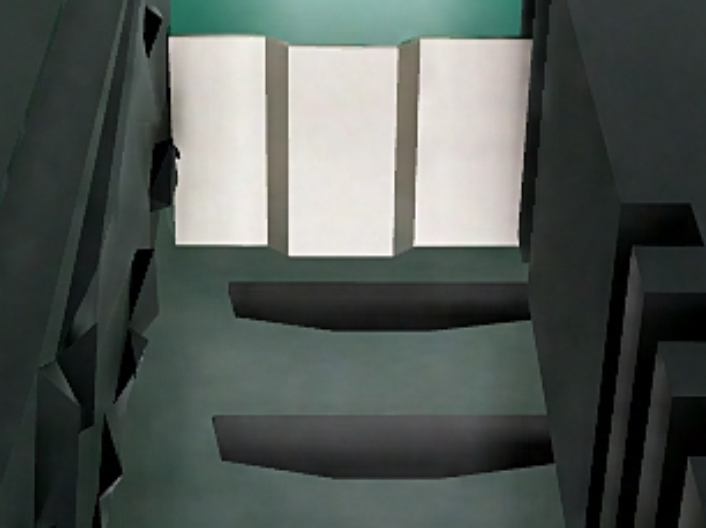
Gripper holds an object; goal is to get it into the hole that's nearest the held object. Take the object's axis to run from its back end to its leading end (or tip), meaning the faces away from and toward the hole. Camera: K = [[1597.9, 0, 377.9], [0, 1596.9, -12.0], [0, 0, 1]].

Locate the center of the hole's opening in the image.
x=404, y=445

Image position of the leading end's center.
x=357, y=239

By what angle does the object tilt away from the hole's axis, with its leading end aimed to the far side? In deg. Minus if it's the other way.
-1

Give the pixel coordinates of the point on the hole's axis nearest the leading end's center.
x=410, y=234

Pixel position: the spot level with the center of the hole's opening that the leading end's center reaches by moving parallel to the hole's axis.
x=354, y=451

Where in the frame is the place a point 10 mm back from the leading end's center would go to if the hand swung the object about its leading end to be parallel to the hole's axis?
x=360, y=38

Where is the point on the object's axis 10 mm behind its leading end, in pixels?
x=360, y=36

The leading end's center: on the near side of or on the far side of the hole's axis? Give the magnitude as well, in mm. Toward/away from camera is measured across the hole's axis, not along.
near side, 1 mm

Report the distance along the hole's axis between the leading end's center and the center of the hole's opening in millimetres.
12 mm
